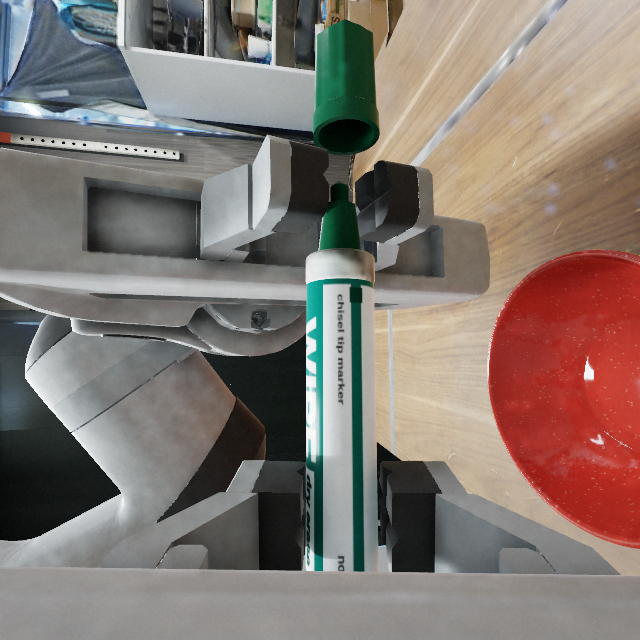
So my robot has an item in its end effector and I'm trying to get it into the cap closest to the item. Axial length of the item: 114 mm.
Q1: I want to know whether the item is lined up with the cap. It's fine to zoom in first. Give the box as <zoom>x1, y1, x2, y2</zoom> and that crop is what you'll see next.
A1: <zoom>200, 60, 470, 330</zoom>
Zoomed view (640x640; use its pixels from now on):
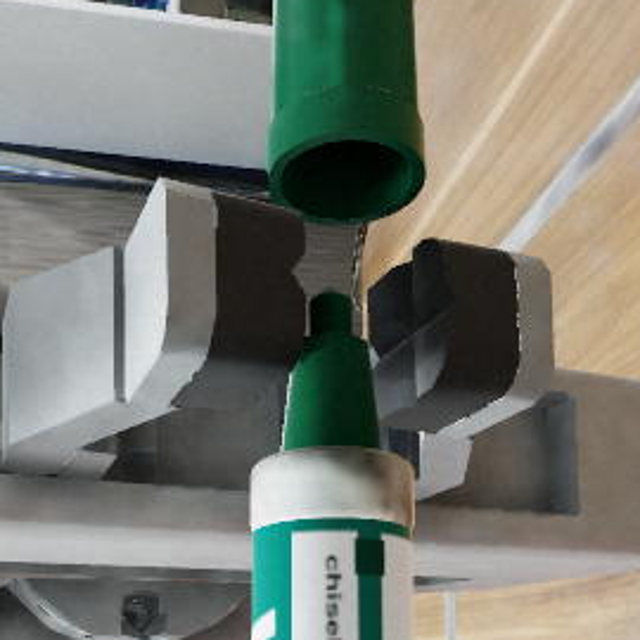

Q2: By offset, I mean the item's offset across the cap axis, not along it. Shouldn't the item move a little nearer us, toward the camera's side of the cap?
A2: No

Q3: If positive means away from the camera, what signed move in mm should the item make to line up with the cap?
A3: +3.3 mm

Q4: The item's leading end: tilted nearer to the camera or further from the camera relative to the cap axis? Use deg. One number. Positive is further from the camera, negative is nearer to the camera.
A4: 1

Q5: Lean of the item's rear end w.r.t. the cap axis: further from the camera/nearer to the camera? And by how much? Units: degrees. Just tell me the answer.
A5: 1° nearer
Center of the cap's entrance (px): (346, 182)
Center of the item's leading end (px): (330, 285)
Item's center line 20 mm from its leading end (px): (331, 468)
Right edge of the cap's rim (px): (413, 178)
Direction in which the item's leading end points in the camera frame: [0.00, -0.99, 0.10]
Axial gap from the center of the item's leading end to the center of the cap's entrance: 13.4 mm
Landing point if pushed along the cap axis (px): (328, 165)
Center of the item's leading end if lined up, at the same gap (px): (348, 298)
